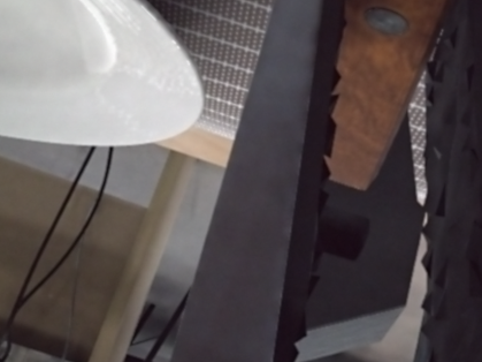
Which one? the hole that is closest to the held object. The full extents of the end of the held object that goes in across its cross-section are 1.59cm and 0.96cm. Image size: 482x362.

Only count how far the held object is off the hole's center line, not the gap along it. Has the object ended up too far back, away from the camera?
Yes
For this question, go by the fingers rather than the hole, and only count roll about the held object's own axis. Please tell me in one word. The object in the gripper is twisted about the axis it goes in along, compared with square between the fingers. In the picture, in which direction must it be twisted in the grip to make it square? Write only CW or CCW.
CCW
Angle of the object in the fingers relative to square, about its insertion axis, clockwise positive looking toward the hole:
+11°
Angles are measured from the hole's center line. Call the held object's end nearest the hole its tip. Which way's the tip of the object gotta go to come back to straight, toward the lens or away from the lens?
Toward
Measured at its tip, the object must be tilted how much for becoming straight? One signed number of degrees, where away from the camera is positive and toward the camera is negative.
-3°
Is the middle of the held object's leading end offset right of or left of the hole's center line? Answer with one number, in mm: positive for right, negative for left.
-3
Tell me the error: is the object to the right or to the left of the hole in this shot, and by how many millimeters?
To the left, 3 millimeters
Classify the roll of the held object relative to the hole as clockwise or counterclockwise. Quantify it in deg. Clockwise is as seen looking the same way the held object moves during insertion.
Clockwise, 3°
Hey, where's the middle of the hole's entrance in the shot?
(330, 230)
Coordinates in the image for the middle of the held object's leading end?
(339, 159)
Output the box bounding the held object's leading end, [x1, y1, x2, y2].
[295, 126, 381, 192]
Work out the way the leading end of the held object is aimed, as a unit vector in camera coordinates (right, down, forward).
[-0.12, 0.44, 0.89]
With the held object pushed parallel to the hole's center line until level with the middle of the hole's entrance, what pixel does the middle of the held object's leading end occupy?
(319, 223)
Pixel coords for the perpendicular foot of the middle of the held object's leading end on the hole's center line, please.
(352, 167)
